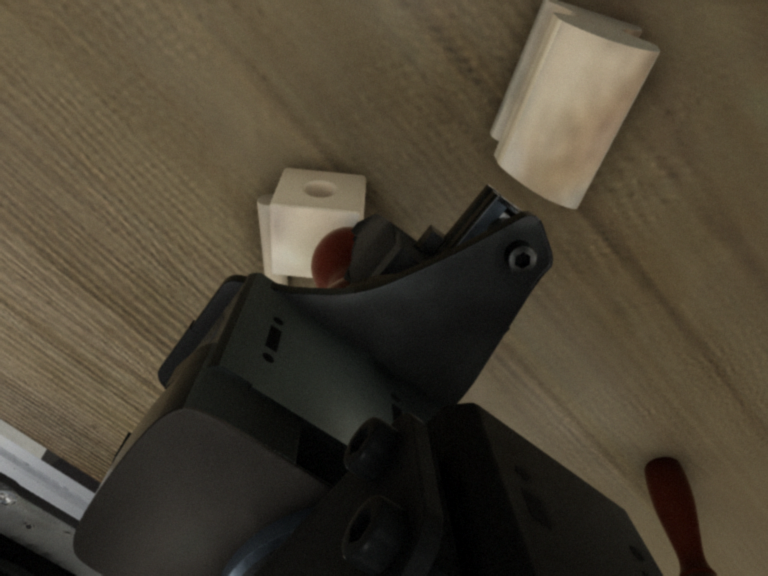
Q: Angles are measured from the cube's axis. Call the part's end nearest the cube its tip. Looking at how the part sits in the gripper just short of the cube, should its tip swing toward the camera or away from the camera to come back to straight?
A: Its tip should swing 15° toward the camera.
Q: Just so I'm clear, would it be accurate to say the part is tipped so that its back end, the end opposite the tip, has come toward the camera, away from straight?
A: Yes
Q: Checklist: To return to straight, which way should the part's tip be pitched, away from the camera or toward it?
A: The tip should be pitched 15° toward the camera.
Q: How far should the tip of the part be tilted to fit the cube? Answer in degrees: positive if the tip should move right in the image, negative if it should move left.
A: +8°
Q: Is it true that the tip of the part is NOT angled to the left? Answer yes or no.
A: no
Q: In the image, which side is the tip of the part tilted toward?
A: Left
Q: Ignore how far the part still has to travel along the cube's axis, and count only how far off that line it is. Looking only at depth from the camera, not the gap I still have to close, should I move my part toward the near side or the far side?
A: Toward the far side.
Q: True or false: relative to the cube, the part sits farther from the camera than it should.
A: False
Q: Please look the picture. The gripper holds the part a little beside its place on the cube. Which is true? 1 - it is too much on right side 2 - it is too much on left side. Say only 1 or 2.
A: 1
